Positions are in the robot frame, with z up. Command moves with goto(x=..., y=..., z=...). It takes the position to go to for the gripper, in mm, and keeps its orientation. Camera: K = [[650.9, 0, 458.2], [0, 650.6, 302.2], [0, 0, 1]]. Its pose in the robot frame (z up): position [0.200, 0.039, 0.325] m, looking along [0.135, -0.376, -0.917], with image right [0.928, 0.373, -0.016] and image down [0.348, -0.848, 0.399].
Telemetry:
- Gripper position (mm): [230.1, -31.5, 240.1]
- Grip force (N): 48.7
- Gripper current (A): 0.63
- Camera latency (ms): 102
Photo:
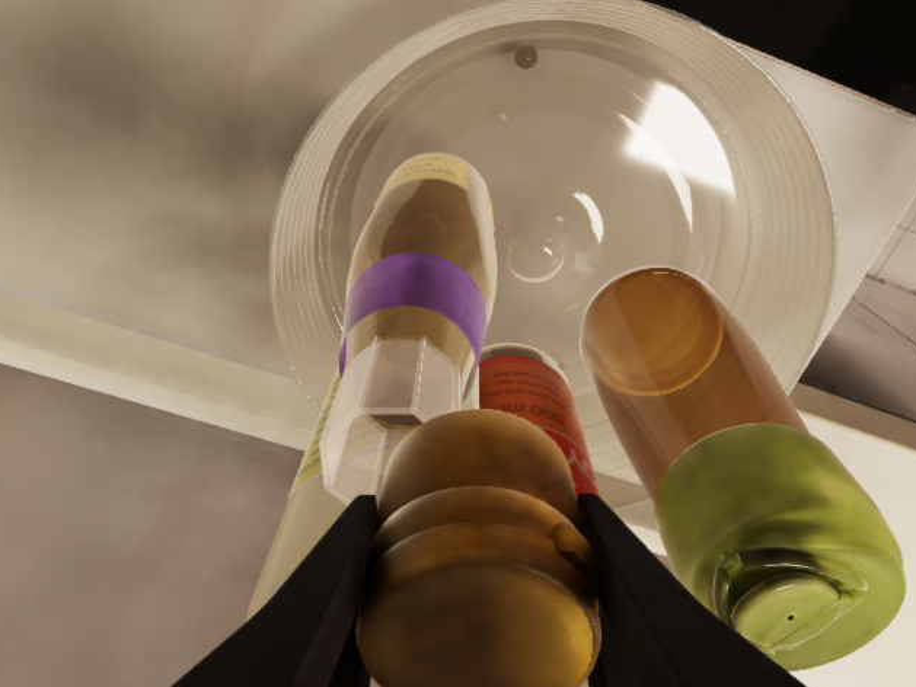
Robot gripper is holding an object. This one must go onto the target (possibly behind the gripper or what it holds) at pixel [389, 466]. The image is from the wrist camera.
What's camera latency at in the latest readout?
102 ms
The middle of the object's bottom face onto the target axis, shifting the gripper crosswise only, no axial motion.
goto(x=215.1, y=-39.6, z=240.1)
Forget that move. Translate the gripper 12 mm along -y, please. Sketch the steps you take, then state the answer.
Now at [230.1, -31.5, 240.1]
Move by [0.0, -12.0, 0.0]
x: 230.1 + 0.0 = 230.1
y: -31.5 - 12.0 = -43.5
z: 240.1 + 0.0 = 240.1
Final answer: goto(x=230.1, y=-43.5, z=240.1)
